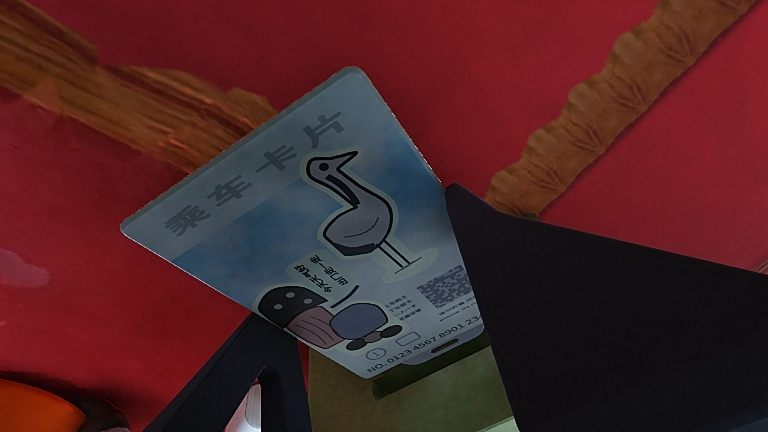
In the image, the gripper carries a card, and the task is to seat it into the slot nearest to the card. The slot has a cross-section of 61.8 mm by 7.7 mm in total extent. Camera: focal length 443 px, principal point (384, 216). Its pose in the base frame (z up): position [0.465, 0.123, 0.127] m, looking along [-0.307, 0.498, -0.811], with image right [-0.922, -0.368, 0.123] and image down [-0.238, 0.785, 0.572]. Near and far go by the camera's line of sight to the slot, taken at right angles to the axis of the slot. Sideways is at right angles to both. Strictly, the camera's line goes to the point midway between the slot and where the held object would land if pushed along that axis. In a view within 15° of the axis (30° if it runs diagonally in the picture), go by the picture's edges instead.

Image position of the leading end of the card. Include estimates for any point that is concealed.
(449, 349)
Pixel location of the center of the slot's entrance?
(452, 352)
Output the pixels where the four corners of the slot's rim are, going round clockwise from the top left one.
(371, 381), (535, 299), (546, 318), (373, 402)
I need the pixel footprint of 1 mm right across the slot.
3.1
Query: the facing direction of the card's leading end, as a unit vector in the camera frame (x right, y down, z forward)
[0.51, 0.56, 0.65]
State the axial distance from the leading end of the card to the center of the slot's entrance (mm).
2.3
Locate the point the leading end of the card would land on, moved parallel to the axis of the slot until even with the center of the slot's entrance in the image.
(452, 352)
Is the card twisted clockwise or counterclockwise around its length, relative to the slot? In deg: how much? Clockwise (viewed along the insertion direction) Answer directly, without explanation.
0°
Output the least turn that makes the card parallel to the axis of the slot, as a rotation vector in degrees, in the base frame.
[5, 7, 0]
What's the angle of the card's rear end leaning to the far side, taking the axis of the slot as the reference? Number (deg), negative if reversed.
-8
